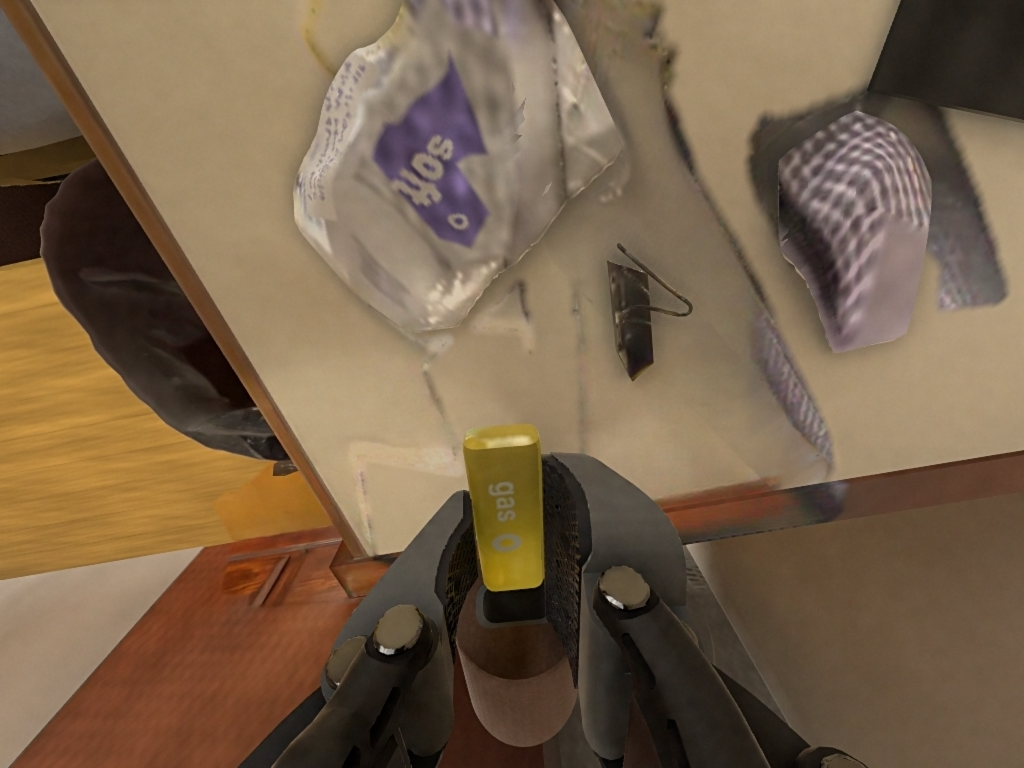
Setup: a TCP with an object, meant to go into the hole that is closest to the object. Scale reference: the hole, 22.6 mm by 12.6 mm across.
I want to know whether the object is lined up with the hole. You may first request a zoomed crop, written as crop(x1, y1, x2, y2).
crop(380, 370, 680, 670)
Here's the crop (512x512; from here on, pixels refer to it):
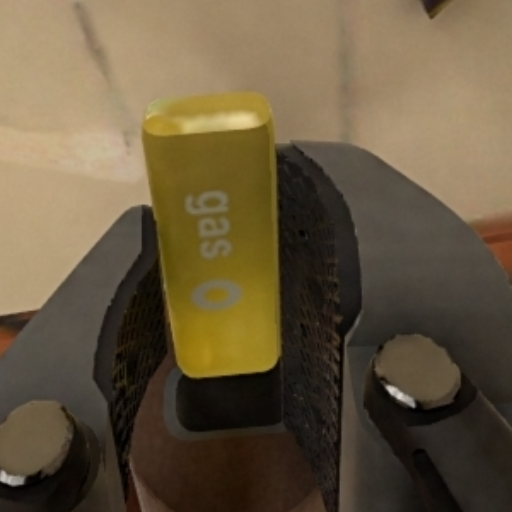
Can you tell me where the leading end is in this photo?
(228, 353)
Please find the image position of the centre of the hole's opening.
(232, 394)
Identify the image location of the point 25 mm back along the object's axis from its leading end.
(220, 268)
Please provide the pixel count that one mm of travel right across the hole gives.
5.0
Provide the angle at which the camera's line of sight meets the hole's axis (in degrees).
30
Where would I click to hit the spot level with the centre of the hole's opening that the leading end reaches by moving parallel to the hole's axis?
(229, 362)
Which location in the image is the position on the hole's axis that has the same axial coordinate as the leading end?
(231, 385)
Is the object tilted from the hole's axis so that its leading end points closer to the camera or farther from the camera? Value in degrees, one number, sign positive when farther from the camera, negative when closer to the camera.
0
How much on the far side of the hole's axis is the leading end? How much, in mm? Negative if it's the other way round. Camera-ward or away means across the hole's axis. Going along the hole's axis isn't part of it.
7
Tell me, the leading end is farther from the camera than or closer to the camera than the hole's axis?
farther
